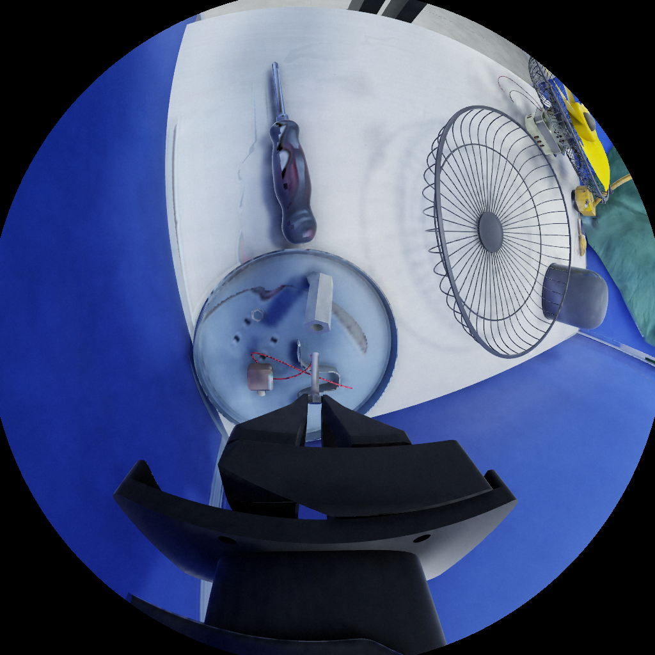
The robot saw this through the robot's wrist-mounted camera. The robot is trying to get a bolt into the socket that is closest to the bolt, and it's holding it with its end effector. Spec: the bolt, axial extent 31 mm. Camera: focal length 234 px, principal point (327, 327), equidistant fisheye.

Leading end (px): (315, 353)
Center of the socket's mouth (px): (317, 327)
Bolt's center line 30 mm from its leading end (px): (315, 401)
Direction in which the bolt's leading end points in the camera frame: [-0.02, -0.90, 0.44]
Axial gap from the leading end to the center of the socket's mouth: 19 mm
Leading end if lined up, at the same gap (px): (314, 353)
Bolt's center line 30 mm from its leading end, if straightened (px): (310, 400)
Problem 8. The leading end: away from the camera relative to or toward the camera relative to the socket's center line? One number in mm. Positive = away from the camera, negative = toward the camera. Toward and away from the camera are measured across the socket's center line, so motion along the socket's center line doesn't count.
0
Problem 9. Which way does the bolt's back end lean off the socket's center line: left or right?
Right
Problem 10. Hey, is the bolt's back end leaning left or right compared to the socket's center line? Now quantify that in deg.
Right, 5 degrees
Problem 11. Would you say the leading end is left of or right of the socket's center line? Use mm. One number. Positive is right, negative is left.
0
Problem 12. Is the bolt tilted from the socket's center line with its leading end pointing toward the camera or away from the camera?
Toward
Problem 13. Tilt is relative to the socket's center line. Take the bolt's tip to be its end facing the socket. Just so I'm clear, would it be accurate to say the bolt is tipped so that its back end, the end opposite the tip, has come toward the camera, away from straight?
No
